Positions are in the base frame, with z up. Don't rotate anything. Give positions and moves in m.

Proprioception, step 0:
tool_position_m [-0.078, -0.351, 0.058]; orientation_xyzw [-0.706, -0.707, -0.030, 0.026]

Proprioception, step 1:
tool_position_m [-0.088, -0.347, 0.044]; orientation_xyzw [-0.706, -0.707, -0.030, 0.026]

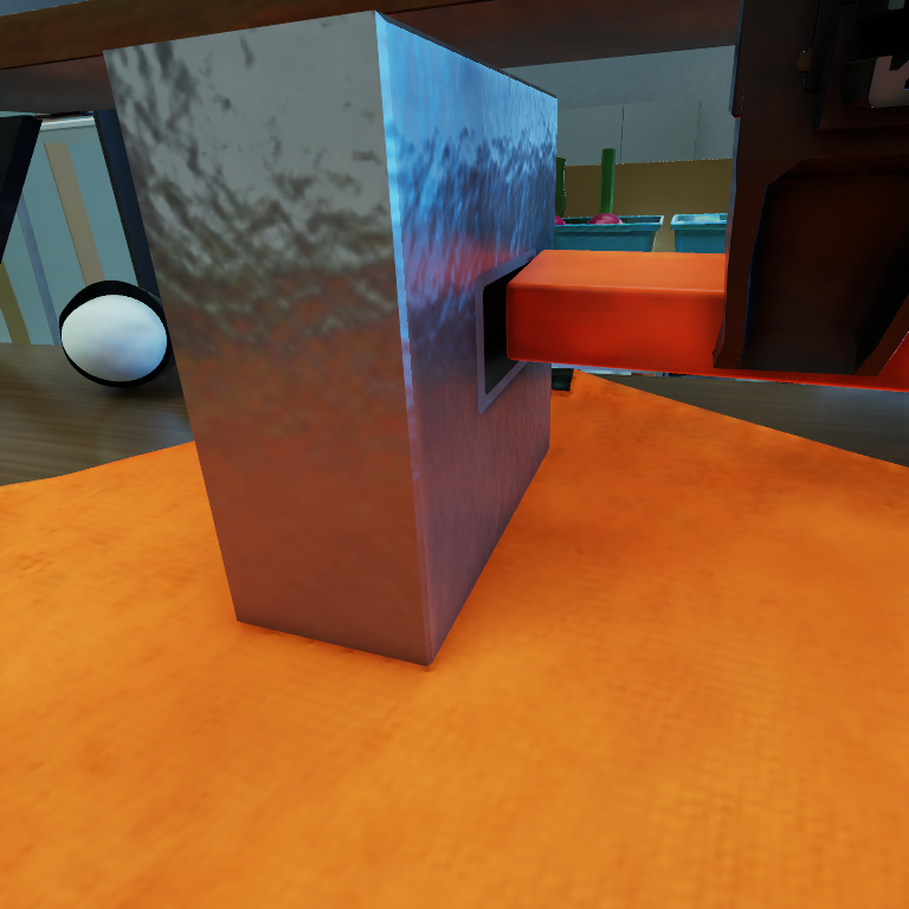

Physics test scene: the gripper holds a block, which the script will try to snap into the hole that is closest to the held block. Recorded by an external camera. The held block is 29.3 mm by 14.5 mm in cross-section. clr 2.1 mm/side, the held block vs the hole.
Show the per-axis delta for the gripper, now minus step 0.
[-0.010, 0.004, -0.014]

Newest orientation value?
[-0.706, -0.707, -0.030, 0.026]

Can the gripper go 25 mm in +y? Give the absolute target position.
[-0.088, -0.322, 0.044]
